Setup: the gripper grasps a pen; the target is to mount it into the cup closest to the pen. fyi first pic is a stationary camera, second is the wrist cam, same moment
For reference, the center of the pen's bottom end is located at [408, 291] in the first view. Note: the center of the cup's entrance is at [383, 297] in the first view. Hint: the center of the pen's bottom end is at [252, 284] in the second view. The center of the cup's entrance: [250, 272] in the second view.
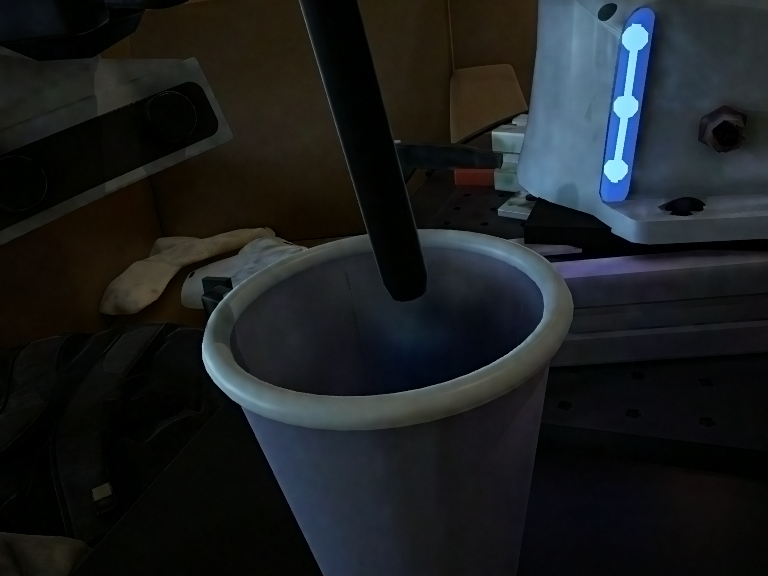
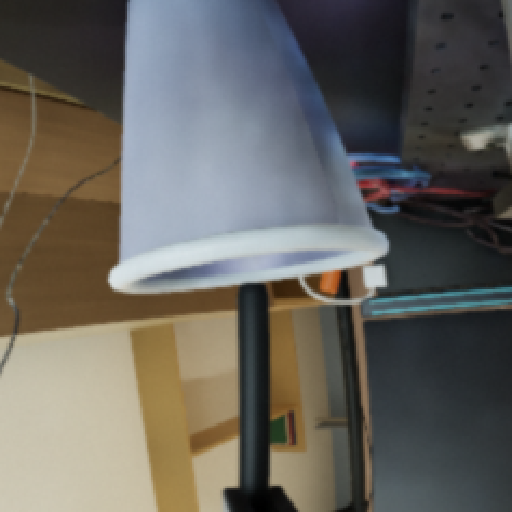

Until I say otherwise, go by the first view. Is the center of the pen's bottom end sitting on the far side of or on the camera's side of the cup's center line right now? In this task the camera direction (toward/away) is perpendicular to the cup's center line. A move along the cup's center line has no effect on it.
camera's side

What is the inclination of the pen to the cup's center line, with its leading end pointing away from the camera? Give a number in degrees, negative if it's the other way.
2.4

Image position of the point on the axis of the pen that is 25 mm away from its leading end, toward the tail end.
[382, 194]

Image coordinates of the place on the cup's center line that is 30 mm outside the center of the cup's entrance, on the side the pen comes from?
[365, 179]

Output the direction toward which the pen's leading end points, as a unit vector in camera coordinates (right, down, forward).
[0.25, 0.84, 0.48]

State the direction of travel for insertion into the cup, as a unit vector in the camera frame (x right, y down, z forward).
[0.13, 0.88, 0.45]

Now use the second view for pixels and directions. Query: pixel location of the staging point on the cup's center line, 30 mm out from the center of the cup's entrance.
[263, 366]

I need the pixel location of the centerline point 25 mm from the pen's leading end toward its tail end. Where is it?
[254, 359]

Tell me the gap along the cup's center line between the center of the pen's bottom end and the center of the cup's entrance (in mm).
3.2

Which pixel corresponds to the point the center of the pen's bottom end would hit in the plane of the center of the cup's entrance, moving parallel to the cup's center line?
[250, 275]

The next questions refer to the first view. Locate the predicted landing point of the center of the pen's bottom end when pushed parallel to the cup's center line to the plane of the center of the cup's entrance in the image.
[410, 303]

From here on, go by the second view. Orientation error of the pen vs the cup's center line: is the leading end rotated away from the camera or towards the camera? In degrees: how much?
4.2° away

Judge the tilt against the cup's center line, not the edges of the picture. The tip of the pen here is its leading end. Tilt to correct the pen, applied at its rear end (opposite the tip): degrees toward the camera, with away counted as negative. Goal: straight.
-4.2°

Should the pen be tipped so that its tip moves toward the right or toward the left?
Its tip should move toward the left.
